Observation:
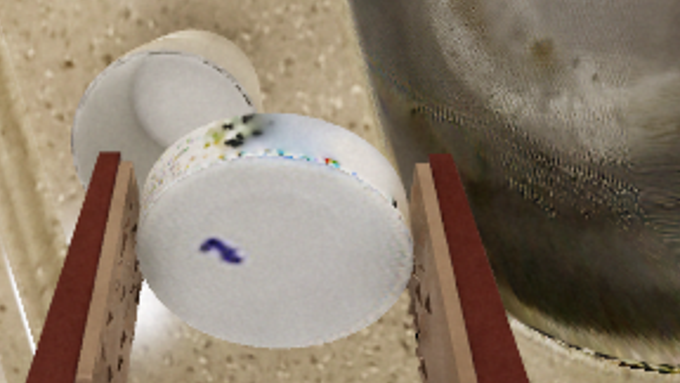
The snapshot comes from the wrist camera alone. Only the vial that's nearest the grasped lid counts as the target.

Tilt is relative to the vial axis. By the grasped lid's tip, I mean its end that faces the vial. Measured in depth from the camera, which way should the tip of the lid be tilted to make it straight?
Away from the camera
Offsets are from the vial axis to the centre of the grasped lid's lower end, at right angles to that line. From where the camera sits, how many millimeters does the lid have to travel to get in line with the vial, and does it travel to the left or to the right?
21.6 mm, to the left
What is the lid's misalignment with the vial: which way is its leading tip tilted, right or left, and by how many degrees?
Left, 7.9 degrees
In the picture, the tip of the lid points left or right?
left
